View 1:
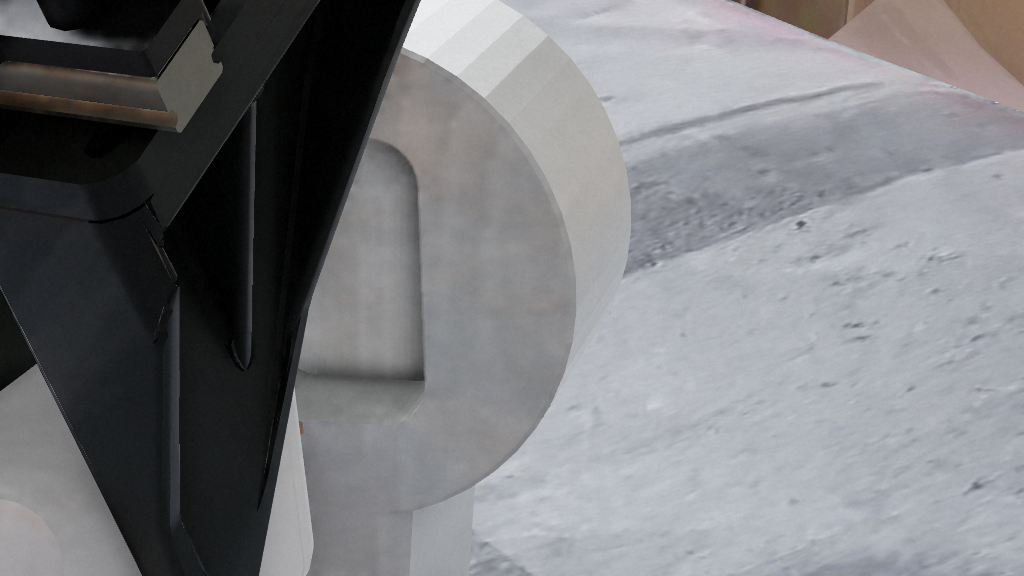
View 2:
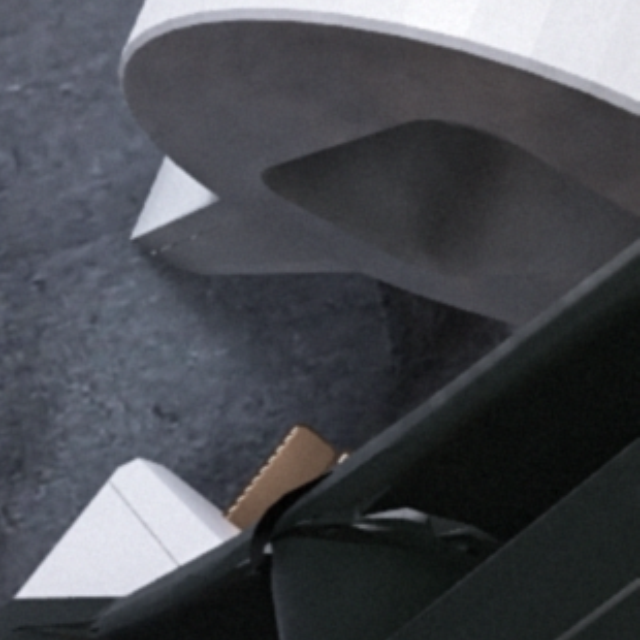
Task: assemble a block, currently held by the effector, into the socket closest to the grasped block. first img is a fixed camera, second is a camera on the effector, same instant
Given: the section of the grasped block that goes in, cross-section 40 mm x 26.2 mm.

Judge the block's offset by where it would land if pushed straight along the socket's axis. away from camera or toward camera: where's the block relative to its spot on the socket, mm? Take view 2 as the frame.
away from camera, 5.7 mm
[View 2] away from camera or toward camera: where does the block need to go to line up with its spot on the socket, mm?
toward camera, 5.7 mm
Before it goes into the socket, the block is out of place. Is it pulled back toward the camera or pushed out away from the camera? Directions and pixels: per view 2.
Pushed out
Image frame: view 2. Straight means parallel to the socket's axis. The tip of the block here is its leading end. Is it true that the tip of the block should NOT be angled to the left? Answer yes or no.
no
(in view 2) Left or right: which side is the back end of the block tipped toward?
Left
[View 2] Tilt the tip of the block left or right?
Left
